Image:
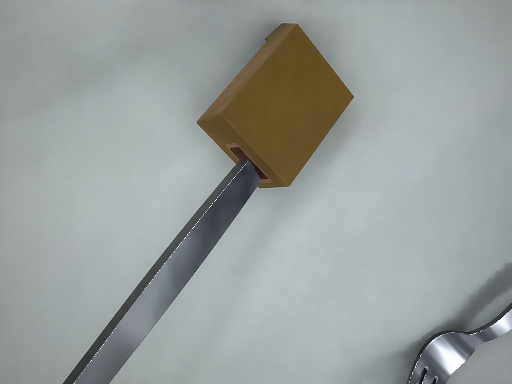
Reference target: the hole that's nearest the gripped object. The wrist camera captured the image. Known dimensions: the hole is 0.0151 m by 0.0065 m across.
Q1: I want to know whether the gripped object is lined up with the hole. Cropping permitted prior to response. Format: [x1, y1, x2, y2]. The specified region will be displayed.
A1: [150, 70, 360, 280]
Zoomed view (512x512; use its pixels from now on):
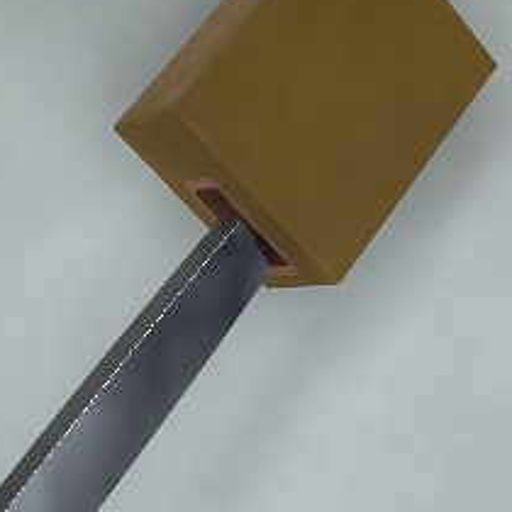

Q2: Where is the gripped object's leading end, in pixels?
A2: [248, 242]

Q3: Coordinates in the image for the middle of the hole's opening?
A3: [240, 228]

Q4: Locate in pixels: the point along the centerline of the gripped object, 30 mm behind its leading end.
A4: [102, 431]

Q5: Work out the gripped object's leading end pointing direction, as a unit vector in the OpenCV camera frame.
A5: [0.56, -0.74, 0.37]

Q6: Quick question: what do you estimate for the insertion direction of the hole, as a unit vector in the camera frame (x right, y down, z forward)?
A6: [0.56, -0.75, 0.36]

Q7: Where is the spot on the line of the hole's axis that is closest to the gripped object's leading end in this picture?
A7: [218, 257]

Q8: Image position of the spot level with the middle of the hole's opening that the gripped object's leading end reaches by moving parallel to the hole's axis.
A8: [271, 211]

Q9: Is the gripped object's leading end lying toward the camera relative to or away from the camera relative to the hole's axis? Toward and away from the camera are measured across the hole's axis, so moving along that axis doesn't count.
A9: toward

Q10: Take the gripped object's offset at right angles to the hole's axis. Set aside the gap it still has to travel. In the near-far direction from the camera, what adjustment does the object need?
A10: Move it farther from the camera.

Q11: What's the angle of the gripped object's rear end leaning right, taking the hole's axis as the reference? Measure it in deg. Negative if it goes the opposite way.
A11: 0

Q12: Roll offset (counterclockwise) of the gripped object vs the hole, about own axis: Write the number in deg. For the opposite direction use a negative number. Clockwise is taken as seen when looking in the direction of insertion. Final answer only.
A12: -24

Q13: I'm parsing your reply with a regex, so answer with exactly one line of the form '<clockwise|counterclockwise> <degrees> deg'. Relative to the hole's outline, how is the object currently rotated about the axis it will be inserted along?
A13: clockwise 24 deg

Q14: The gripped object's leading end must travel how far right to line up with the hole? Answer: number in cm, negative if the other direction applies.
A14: -0.18

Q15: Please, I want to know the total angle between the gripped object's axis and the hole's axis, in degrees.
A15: 1°
